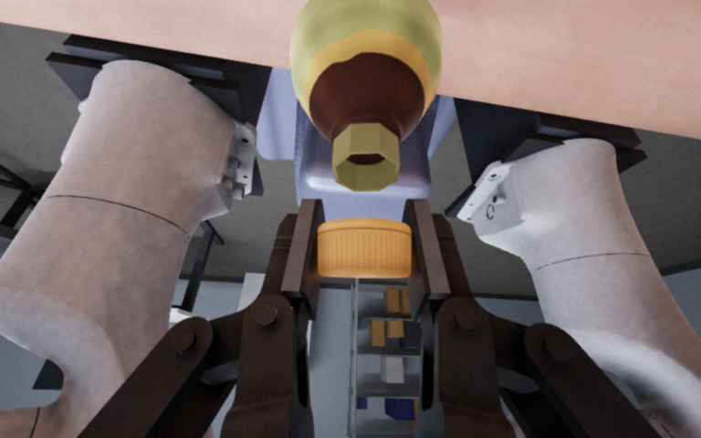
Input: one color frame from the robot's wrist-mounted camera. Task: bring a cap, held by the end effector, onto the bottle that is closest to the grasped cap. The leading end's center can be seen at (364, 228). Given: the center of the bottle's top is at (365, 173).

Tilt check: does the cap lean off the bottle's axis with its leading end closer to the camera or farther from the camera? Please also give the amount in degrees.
12.9° closer
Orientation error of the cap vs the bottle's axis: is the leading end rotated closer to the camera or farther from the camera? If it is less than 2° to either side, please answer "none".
closer
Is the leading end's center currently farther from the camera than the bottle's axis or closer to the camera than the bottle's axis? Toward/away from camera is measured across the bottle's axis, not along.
farther
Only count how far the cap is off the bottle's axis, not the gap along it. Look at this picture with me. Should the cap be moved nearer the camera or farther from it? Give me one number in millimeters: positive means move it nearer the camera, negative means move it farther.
+2.0 mm
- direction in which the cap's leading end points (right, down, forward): [0.02, -0.97, 0.25]
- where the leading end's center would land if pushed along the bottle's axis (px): (364, 176)
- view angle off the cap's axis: 77.4°
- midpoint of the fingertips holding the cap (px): (363, 227)
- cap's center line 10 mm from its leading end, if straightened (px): (363, 255)
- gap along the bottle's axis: 2.19 cm
